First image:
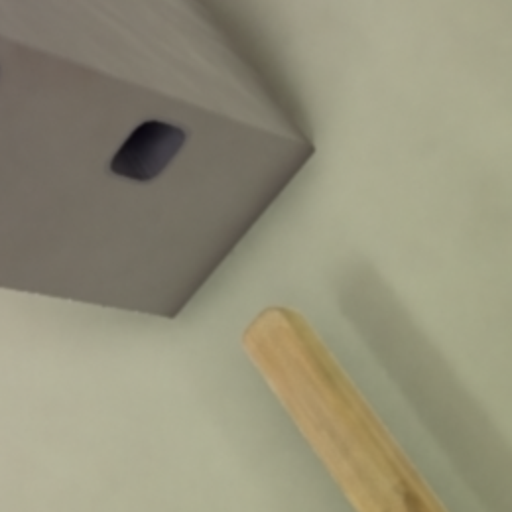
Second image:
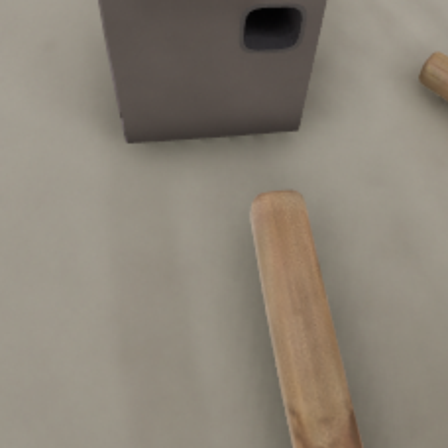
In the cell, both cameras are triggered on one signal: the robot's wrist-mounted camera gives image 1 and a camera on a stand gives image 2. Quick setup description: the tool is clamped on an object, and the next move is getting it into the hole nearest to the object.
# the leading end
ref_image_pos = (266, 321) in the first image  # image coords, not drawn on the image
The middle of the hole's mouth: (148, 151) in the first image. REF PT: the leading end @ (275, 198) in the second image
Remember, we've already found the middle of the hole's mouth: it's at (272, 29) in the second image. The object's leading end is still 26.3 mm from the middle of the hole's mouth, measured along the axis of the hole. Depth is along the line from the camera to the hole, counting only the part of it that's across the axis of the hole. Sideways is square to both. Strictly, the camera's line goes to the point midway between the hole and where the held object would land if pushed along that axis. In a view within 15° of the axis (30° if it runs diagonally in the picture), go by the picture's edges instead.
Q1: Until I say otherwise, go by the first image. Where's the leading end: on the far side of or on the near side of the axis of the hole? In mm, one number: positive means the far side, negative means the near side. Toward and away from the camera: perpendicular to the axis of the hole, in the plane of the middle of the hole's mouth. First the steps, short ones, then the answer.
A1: The first image: leading end at (266, 321), hole at (148, 151)
The second image: leading end at (275, 198), hole at (272, 29)
Let g be the gap along the axis, d the offset away from the first image's camera, and s the offset to the right in the first image
s ≈ 0.0 mm
In the first image it looks 25.6 mm out along the axis: 0.79 g + 0.62 d = 25.6
In the second image it looks -5.3 mm across the axis (right is positive): -0.66 d + 0.75 s = -5.3
Solving: g = 26.1 mm, d = 8.0 mm
Final answer: 8.0

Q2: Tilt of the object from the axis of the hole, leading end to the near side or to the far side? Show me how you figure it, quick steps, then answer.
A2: If it were straight, the object would be seen about 60° from end-on
It's seen about 63° from end-on
Its tail end leans 63 - 60 = 3° to the far side, so its leading end points to the near side
Final answer: Near side
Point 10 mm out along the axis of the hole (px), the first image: (184, 203)
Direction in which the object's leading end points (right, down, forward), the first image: [-0.51, -0.73, 0.45]
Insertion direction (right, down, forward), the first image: [-0.49, -0.72, 0.49]
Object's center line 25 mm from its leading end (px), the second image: (311, 378)
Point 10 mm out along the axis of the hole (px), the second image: (283, 75)
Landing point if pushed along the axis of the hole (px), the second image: (248, 61)
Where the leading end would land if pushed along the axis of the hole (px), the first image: (169, 181)

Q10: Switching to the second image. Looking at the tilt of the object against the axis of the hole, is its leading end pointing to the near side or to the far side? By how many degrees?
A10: Near side, 2°
